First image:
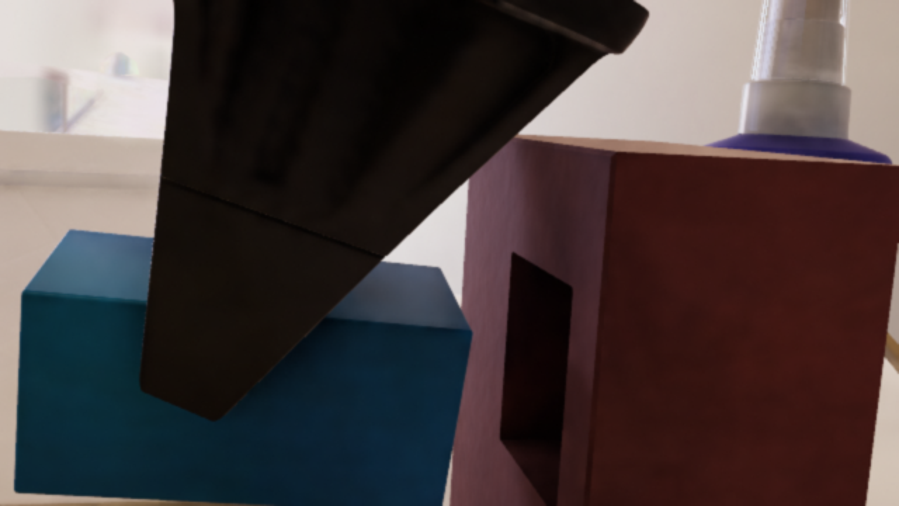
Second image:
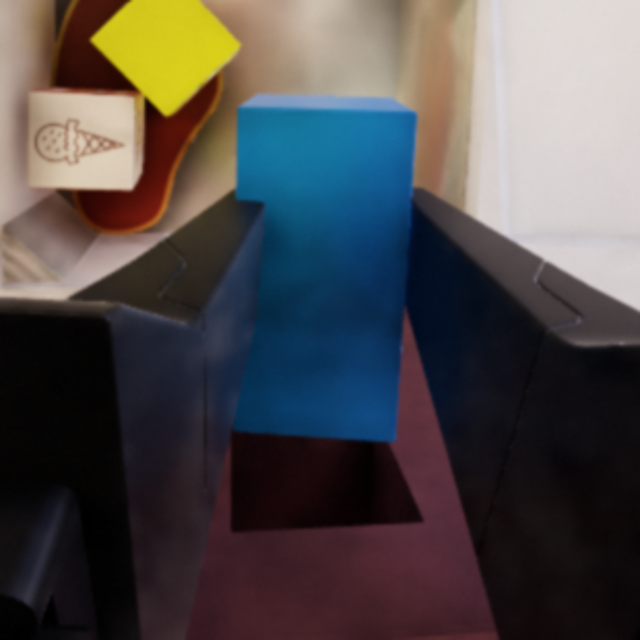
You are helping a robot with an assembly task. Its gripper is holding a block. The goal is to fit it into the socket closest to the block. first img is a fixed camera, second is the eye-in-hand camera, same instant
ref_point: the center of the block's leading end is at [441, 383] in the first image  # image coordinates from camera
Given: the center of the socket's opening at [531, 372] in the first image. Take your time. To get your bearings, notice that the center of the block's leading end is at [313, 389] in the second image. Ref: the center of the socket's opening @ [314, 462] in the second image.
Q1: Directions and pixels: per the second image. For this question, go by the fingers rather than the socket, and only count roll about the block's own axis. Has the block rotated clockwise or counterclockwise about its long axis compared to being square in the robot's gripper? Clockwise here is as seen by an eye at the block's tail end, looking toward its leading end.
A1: clockwise
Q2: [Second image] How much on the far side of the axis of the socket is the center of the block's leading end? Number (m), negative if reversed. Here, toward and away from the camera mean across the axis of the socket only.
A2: 0.0016
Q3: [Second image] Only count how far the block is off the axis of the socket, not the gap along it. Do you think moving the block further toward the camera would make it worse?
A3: No
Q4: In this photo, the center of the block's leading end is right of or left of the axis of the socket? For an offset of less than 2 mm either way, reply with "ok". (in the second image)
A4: ok
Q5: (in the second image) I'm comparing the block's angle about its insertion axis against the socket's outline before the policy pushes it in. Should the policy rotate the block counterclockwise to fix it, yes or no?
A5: Yes.
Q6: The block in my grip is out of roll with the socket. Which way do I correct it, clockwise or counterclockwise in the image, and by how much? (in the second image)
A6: Counterclockwise, by 8.6°.
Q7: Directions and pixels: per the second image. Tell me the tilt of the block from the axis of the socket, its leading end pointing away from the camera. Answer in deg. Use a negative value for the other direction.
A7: 4.3
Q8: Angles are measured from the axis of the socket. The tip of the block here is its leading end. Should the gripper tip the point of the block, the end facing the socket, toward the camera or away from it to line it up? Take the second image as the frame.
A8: Toward the camera
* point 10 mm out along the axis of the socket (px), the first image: [470, 372]
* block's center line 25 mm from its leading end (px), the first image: [280, 370]
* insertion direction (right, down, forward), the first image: [0.98, 0.03, 0.20]
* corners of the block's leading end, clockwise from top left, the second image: [251, 347], [377, 355], [396, 444], [232, 433]
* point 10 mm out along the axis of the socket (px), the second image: [315, 415]
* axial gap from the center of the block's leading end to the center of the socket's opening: 0.0145 m
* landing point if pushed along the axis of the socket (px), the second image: [312, 456]
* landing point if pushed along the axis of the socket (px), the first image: [531, 382]
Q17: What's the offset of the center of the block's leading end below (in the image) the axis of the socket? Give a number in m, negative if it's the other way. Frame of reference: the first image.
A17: 0.0016
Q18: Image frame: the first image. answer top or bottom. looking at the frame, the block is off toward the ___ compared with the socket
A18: bottom
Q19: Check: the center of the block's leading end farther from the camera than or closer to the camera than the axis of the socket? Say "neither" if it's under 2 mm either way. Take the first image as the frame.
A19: neither
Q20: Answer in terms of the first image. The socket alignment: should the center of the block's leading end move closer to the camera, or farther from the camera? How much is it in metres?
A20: 0.0003 m closer
